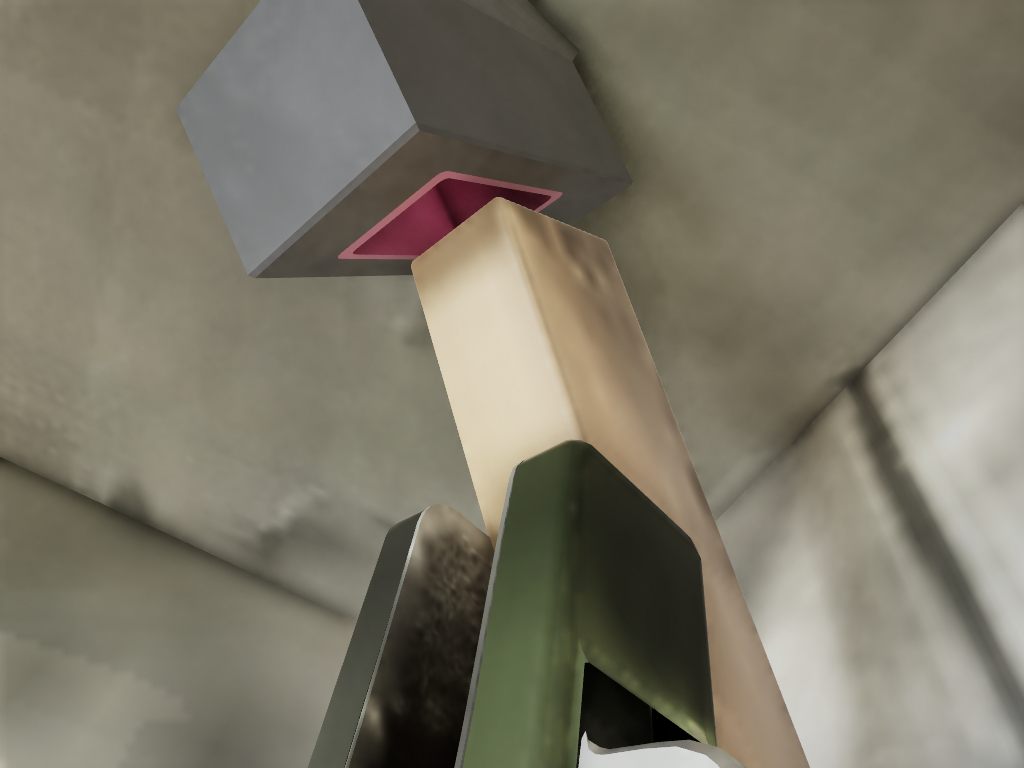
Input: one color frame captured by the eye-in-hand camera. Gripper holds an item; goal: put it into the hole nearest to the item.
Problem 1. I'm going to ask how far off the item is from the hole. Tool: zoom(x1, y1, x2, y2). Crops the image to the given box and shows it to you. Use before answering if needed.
zoom(310, 60, 820, 570)
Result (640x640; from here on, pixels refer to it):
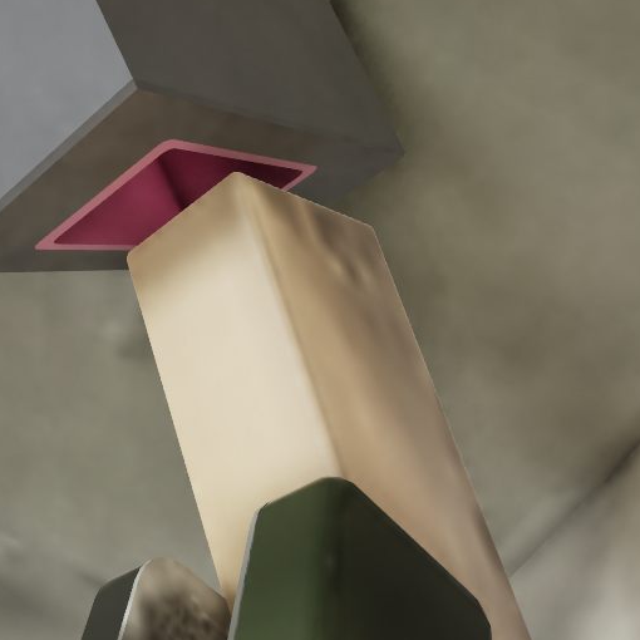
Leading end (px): x=255, y=237
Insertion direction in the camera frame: [-0.42, -0.90, 0.10]
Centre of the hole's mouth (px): x=187, y=205
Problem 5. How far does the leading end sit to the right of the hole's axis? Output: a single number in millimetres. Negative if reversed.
5.0
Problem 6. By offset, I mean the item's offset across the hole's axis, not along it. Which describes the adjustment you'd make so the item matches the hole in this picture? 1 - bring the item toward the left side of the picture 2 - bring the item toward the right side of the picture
1
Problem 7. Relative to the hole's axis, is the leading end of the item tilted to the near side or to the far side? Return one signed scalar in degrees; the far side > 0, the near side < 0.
11
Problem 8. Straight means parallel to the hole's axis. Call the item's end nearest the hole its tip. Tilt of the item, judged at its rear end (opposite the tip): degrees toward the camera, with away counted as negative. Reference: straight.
11°
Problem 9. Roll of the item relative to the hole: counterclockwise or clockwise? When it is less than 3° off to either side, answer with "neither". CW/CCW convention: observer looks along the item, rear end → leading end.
neither
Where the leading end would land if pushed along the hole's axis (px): x=228, y=182
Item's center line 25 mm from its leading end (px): x=334, y=458
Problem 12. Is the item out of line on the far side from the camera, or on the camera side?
On the camera side, 0.7 mm.
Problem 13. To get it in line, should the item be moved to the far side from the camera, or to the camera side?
To the far side from the camera, 0.7 mm.
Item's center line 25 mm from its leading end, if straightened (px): x=358, y=453
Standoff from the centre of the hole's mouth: 6.7 mm
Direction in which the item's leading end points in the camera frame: [-0.31, -0.91, 0.29]
